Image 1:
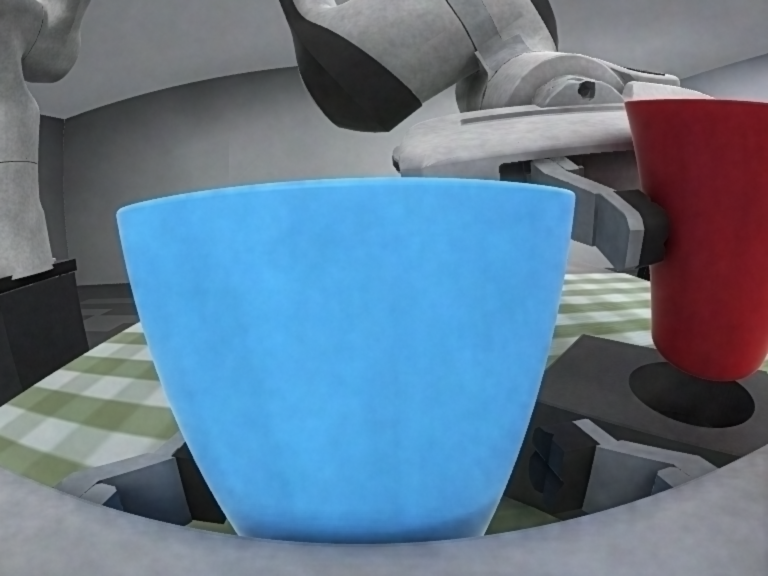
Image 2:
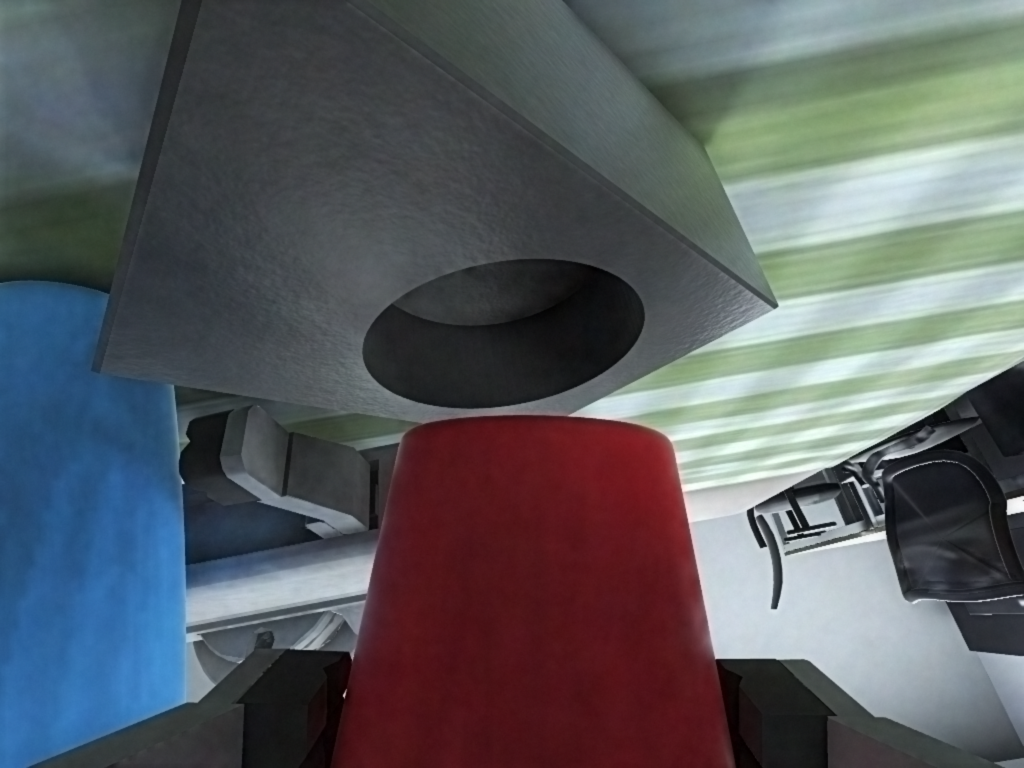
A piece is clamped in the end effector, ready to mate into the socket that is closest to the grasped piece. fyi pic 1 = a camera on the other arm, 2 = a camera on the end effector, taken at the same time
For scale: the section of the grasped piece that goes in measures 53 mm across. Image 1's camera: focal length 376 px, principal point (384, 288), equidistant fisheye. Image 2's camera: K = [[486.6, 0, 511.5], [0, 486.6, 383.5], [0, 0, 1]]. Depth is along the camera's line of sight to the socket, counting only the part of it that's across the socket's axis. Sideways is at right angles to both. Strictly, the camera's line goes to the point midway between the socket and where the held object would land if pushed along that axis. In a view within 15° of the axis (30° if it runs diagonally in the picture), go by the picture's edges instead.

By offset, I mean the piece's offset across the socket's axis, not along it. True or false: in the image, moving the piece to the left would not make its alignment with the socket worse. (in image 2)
True
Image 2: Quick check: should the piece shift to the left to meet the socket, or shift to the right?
It should shift to the left.
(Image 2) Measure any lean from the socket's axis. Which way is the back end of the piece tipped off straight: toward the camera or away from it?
The back end is tipped away from the camera.
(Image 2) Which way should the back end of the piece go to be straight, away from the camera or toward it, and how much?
Toward the camera, 10.0 degrees.
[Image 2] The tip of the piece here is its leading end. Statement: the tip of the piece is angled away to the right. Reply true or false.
true
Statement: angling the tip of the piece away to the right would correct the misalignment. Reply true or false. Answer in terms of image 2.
false
